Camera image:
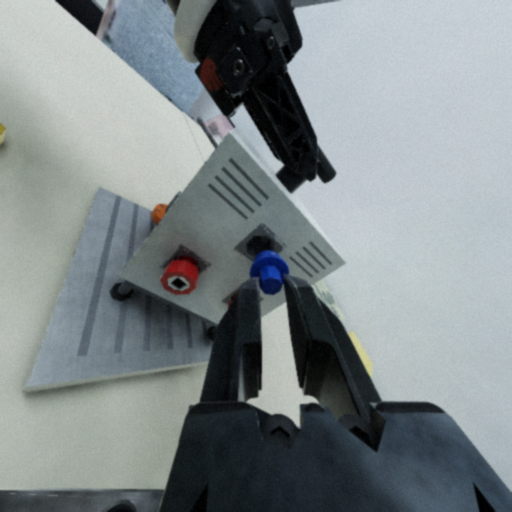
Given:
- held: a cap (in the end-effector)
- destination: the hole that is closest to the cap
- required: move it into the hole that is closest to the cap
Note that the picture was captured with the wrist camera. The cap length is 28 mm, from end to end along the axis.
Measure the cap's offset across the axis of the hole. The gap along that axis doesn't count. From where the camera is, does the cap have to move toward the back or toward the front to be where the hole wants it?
front

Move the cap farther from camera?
No

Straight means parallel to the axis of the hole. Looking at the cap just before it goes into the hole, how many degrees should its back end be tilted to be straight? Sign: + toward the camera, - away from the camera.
-10°

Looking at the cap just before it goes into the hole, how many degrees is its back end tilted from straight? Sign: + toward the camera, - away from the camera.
+10°

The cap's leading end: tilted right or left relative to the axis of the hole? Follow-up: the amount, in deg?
1° right

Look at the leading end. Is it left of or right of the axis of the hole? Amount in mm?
3.8 mm right

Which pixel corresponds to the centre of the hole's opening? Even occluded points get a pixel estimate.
(259, 247)

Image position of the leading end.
(267, 261)

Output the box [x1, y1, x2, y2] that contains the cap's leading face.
[254, 249, 280, 272]

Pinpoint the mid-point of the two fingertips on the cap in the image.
(269, 280)

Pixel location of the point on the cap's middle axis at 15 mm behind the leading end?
(269, 273)

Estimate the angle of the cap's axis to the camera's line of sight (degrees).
29

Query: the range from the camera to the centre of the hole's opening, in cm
13.0 cm

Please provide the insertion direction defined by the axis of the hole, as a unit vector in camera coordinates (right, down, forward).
[-0.06, -0.59, 0.81]

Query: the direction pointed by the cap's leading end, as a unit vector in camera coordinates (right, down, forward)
[-0.02, -0.45, 0.89]

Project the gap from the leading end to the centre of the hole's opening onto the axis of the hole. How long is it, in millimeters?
13.4 mm

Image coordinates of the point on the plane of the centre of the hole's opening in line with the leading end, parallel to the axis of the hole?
(265, 250)

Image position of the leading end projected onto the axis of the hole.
(261, 259)

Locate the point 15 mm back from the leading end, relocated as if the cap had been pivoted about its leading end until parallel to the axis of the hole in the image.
(270, 276)
